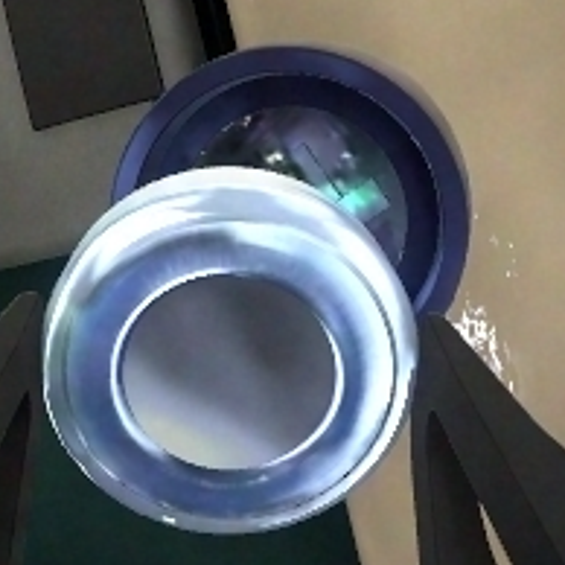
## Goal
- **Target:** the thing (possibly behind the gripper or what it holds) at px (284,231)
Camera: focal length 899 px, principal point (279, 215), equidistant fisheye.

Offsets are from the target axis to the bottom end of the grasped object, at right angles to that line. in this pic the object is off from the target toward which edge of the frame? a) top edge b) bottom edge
b
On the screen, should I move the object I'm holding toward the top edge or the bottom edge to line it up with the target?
top
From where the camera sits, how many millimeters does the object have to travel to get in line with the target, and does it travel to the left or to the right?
6 mm, to the right
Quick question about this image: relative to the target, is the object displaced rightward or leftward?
It's displaced leftward.
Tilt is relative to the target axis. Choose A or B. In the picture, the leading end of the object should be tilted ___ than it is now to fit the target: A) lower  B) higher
A
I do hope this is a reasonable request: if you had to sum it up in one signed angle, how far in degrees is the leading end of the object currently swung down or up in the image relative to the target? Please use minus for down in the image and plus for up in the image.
+6°
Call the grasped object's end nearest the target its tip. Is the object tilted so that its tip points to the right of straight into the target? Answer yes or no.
no
